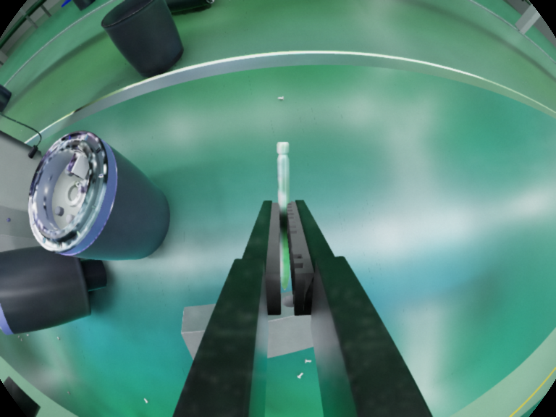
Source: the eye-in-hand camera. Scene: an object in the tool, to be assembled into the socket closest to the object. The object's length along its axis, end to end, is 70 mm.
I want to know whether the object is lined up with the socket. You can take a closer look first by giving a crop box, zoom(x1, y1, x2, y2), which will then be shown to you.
zoom(230, 230, 330, 330)
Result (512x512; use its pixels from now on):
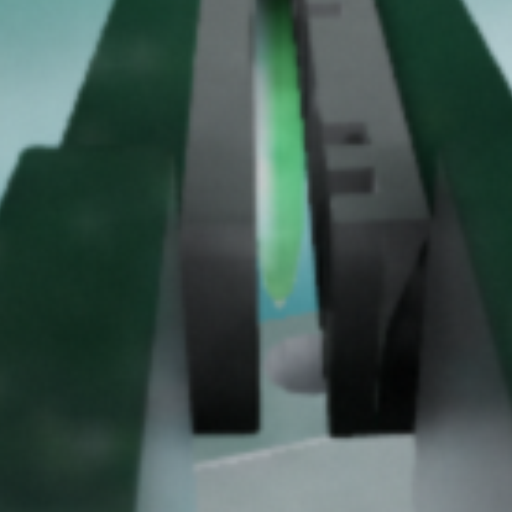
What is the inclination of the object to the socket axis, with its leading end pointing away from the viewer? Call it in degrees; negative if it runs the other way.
0
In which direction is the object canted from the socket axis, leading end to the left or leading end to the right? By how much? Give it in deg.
1 degree left
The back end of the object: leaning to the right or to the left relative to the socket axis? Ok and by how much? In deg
1 degree right
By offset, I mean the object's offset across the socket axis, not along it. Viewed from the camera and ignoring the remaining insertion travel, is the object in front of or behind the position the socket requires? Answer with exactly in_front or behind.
behind
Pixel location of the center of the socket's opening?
(311, 363)
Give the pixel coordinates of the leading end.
(279, 310)
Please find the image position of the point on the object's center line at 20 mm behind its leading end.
(277, 132)
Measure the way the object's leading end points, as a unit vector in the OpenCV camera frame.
[0.02, 0.96, 0.29]
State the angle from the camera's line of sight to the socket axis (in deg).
49
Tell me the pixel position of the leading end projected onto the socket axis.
(311, 319)
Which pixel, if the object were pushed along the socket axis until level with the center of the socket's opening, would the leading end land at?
(280, 354)
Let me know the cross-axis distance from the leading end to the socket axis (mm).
3.4
